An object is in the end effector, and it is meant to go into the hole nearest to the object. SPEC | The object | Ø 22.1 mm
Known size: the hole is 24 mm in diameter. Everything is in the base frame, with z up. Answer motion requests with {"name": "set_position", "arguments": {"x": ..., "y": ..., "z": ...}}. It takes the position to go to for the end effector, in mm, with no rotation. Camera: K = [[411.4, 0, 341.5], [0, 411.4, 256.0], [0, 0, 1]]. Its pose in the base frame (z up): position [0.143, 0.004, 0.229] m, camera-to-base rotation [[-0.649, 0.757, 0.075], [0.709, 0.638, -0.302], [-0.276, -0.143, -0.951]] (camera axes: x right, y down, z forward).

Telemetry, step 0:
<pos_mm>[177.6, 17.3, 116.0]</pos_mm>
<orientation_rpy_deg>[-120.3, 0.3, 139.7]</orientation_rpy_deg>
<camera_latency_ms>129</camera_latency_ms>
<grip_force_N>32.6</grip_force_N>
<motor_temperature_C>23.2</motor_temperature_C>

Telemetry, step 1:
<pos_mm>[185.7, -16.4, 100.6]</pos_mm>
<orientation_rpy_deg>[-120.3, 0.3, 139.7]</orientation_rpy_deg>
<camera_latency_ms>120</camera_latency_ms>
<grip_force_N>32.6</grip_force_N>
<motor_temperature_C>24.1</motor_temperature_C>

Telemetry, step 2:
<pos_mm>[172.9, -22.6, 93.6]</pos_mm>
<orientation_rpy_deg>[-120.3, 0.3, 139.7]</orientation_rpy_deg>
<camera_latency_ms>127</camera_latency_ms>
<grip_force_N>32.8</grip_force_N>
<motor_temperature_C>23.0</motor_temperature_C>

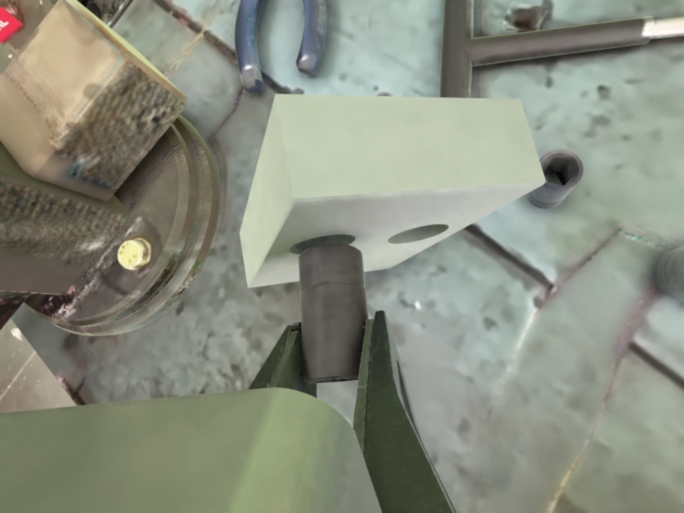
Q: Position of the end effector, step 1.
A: [185.7, -16.4, 100.6]
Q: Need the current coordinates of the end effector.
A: [172.9, -22.6, 93.6]
